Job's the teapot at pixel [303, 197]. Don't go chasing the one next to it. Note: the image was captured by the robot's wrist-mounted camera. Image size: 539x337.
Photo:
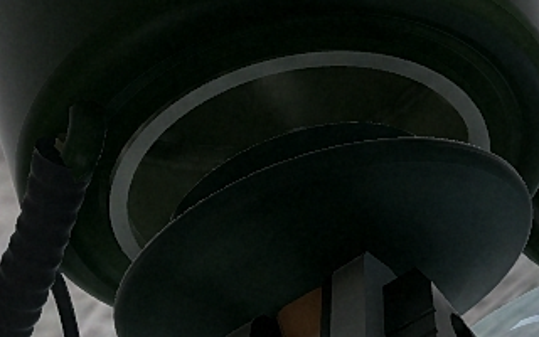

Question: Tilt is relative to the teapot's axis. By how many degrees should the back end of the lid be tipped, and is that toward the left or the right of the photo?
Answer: 5°, toward the left.
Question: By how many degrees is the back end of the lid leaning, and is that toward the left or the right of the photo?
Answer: 5°, toward the right.
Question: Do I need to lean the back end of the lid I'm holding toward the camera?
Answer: Yes.
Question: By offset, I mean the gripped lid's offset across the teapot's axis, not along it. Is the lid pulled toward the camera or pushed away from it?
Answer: pulled
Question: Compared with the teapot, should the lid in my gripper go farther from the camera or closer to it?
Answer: It should go farther from the camera.
